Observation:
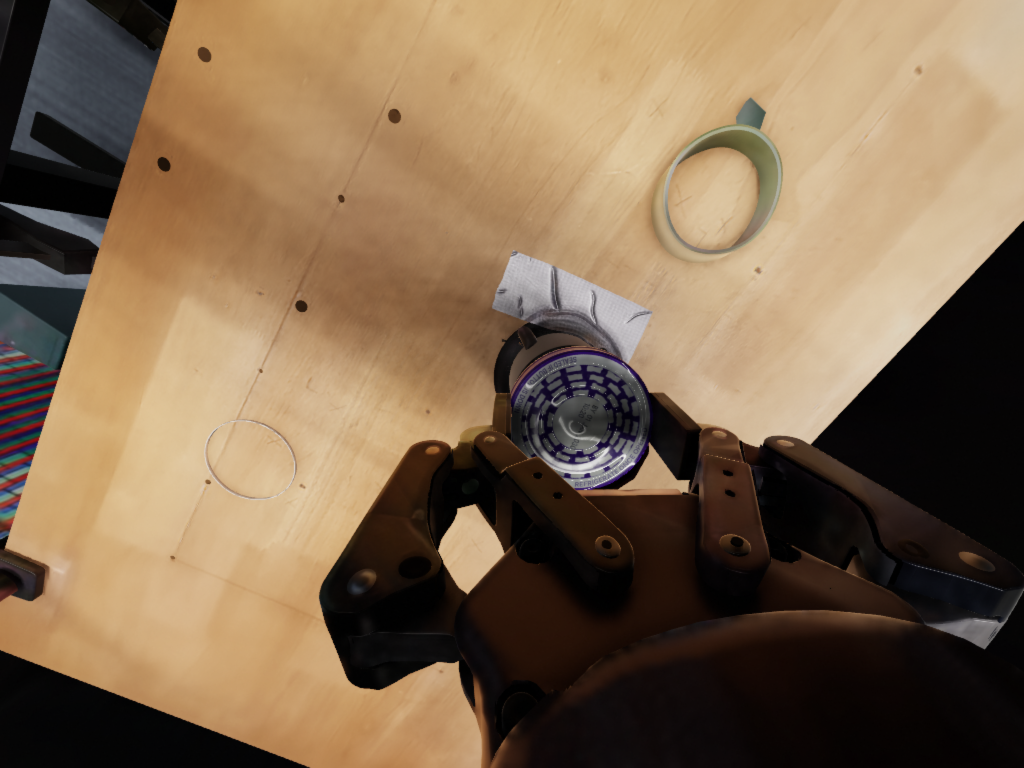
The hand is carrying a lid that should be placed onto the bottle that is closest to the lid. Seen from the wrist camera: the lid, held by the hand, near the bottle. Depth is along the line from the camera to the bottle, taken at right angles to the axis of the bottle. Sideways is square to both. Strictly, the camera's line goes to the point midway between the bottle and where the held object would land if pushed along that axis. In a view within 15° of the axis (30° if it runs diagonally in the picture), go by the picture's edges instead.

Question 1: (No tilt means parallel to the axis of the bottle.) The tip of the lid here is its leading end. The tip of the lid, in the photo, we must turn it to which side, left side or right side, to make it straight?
right

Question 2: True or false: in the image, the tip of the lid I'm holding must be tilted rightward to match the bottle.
True

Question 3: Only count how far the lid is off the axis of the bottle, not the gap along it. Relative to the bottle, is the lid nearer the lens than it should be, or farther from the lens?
Nearer

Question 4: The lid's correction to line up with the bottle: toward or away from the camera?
Away

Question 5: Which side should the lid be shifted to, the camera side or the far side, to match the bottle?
The far side, 21 mm.

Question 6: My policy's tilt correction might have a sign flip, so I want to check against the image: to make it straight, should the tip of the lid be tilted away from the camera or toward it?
The tip should be tilted toward the camera.

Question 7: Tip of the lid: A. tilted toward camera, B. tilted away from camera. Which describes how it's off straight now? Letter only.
B
